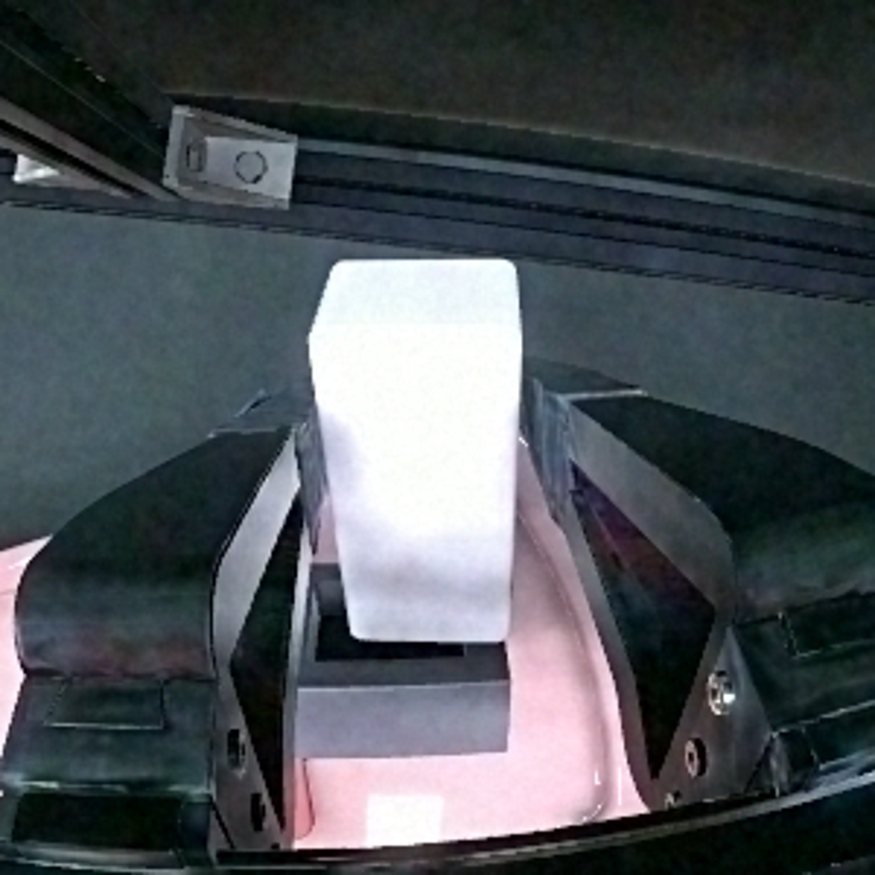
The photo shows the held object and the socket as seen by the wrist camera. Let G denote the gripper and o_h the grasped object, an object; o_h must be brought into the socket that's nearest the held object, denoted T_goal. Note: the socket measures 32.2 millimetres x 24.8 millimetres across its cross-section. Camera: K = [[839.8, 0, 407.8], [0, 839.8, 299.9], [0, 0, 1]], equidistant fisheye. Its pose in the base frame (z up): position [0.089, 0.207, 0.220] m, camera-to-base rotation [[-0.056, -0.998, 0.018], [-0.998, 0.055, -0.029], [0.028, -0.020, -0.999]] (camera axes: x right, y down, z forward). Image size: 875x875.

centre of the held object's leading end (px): [432, 599]
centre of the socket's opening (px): [386, 617]
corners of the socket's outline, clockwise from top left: [314, 581], [459, 576], [467, 656], [305, 661]
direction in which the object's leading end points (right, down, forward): [0.05, 0.87, 0.49]
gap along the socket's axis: 5 mm
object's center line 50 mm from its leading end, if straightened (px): [425, 387]
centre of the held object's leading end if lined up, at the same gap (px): [385, 602]
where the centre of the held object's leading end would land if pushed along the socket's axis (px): [433, 614]
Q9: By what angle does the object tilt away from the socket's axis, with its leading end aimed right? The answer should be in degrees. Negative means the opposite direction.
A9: +1
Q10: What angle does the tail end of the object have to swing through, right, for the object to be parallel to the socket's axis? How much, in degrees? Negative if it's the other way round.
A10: +1
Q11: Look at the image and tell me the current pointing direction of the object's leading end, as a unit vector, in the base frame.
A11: [-0.86, -0.01, -0.50]
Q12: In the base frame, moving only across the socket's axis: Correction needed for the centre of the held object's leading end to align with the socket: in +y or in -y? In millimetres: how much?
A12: +y, 10 mm
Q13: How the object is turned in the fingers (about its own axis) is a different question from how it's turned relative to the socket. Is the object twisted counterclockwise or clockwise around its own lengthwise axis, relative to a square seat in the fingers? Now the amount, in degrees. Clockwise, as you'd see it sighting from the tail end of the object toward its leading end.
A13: clockwise, 8 deg
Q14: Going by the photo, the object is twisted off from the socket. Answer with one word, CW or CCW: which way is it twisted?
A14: CW
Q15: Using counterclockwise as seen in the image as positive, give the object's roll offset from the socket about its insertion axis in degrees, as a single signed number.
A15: -5
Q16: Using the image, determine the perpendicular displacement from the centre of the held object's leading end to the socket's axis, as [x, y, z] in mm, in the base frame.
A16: [0.0, 9.8, 0.0]
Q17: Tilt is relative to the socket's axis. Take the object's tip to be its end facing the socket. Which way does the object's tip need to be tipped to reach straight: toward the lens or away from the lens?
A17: Toward the lens, by 7°.
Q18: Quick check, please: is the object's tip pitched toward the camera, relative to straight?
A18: No
